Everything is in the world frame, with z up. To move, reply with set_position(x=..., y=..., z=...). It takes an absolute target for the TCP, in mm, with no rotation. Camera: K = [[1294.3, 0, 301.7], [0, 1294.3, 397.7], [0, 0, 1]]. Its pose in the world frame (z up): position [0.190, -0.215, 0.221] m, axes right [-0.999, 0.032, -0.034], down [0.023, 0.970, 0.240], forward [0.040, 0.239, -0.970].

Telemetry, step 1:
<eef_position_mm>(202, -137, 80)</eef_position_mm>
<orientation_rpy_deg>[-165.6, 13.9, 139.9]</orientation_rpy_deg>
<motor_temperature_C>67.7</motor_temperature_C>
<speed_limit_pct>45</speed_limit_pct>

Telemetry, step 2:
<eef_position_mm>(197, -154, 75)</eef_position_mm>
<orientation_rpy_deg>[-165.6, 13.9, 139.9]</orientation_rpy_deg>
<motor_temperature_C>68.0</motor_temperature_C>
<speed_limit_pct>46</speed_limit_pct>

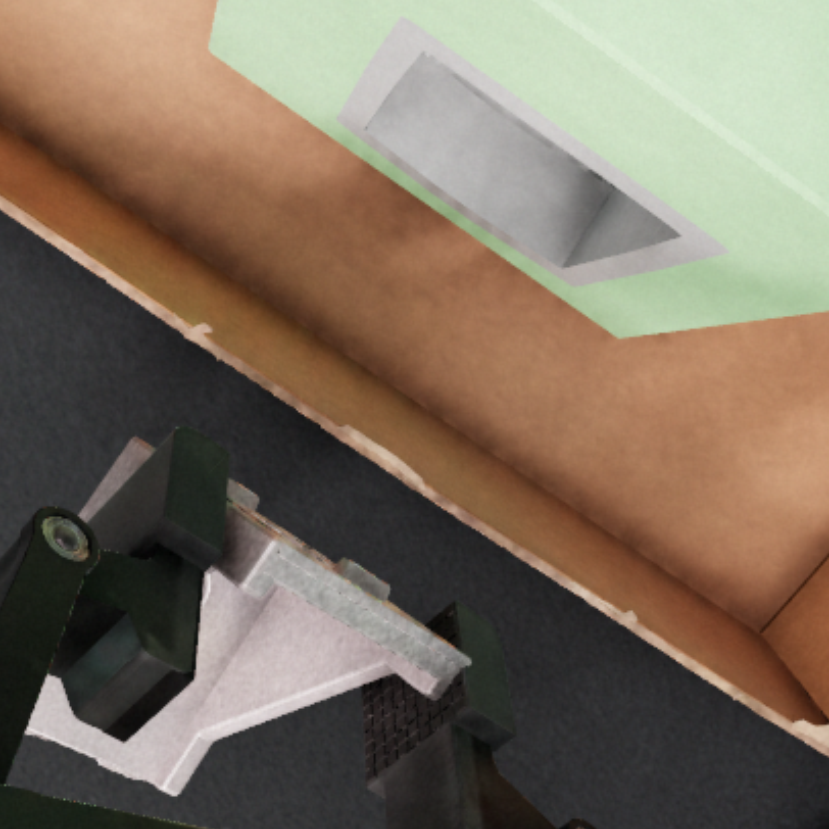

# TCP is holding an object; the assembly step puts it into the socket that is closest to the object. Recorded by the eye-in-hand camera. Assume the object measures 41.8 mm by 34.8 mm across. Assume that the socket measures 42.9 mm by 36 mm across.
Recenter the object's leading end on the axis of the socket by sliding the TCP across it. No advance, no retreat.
set_position(x=199, y=-156, z=75)
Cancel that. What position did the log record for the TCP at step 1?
(202, -137, 80)
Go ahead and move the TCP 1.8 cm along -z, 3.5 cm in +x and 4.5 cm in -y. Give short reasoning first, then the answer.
Now at (197, -154, 75)
Move by (35, -45, -18)
x: 197 + 35 = 232
y: -154 - 45 = -199
z: 75 - 18 = 57
=> set_position(x=232, y=-199, z=57)
